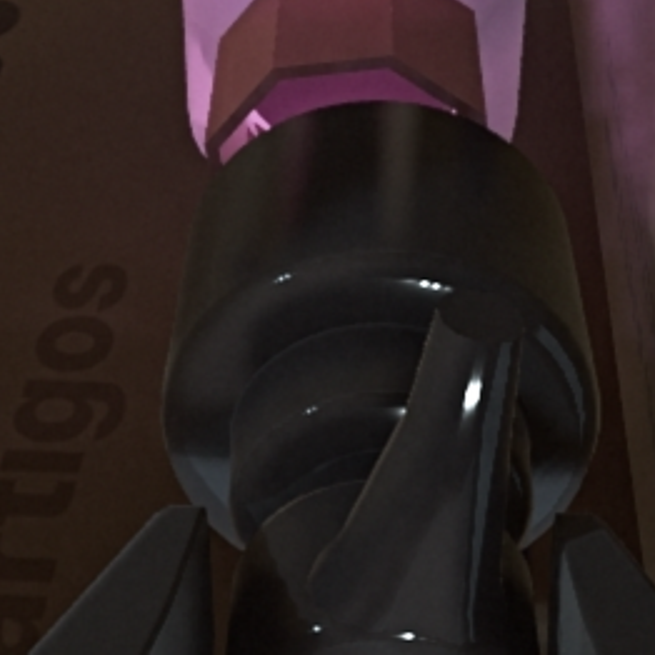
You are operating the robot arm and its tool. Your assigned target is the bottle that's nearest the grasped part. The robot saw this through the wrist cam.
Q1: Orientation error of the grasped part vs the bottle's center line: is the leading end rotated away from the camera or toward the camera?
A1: Away
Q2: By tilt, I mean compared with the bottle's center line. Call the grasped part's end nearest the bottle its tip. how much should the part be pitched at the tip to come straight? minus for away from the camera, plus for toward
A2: +4°
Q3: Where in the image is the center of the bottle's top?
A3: [351, 178]
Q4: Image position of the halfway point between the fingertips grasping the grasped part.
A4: [379, 581]
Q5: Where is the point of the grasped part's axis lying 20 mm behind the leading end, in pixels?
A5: [380, 417]
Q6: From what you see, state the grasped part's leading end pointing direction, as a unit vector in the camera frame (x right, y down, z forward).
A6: [0.01, -0.43, 0.90]
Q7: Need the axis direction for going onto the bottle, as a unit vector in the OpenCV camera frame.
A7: [0.01, -0.49, 0.87]
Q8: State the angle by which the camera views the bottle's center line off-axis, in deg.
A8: 38
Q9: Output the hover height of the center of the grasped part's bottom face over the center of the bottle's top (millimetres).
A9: 12.0
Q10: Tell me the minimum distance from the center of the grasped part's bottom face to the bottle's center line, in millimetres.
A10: 2.6
